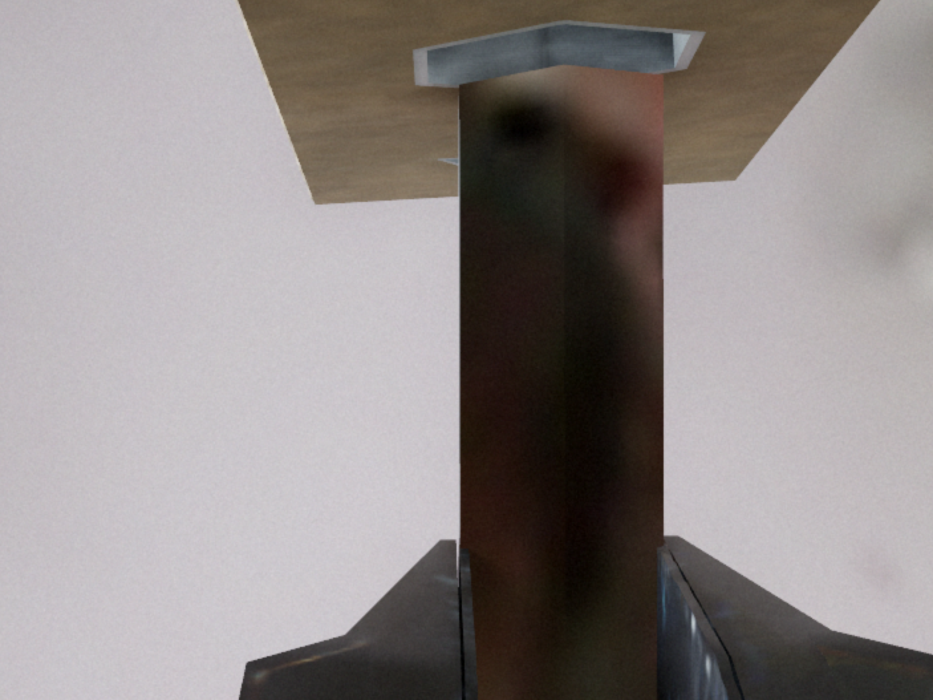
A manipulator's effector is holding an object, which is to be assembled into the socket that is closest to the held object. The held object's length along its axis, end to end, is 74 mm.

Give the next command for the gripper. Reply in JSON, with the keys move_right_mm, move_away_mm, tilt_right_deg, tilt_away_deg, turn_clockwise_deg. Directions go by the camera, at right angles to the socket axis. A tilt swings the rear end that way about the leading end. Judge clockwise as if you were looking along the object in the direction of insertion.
{"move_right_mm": -0.1, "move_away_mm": -6.3, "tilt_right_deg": 1, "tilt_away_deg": 2, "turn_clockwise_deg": 0}
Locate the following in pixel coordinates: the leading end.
(557, 94)
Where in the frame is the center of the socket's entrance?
(554, 59)
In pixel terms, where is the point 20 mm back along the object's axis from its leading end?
(568, 388)
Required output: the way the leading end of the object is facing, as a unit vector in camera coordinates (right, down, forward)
[-0.04, -1.00, 0.01]
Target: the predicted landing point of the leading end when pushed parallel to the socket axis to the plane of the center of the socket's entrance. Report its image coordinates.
(556, 82)
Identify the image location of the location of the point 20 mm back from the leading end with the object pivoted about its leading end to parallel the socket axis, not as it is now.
(571, 389)
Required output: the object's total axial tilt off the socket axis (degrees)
2 degrees
